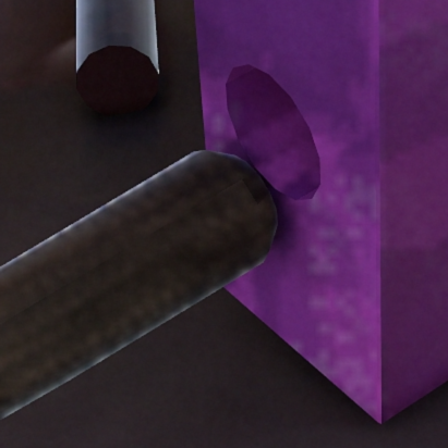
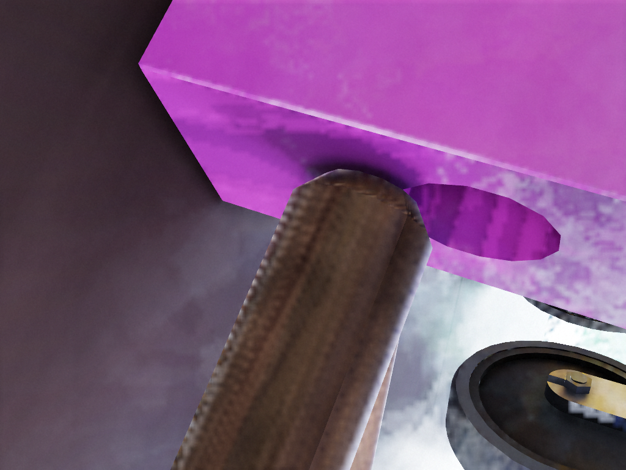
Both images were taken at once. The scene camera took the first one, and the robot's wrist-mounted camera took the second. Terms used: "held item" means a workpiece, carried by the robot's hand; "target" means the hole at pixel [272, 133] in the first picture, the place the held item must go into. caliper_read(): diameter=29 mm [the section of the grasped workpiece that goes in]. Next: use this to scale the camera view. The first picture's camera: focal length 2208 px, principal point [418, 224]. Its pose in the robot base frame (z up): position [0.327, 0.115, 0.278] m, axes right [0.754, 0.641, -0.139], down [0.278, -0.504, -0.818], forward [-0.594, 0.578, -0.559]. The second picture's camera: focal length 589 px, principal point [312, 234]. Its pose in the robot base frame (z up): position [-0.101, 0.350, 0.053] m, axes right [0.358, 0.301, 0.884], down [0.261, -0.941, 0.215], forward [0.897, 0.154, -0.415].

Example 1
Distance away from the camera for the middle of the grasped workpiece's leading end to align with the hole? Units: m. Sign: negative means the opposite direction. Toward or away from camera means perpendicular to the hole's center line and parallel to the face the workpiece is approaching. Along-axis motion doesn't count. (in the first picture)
-0.0192
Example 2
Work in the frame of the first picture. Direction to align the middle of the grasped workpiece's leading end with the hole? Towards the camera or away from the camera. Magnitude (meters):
towards, 0.0192 m
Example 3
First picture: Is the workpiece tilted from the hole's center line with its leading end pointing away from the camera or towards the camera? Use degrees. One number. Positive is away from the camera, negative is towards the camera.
-1.1
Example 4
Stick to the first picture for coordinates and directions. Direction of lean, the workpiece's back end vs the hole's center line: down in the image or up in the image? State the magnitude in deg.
down, 1.2 degrees
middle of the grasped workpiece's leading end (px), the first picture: [249, 194]
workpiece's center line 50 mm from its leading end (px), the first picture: [65, 305]
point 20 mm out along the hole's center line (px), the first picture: [198, 174]
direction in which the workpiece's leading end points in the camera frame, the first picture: [0.75, -0.48, 0.46]
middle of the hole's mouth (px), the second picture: [474, 225]
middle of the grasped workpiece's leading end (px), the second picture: [370, 196]
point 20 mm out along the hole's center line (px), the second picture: [445, 319]
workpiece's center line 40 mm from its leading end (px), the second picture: [291, 392]
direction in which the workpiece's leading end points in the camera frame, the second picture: [0.38, -0.88, 0.28]
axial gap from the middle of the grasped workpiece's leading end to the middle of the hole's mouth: 0.0028 m
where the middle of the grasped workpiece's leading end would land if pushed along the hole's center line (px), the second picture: [375, 184]
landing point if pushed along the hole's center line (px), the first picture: [259, 188]
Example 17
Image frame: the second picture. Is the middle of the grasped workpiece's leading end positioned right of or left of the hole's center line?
left
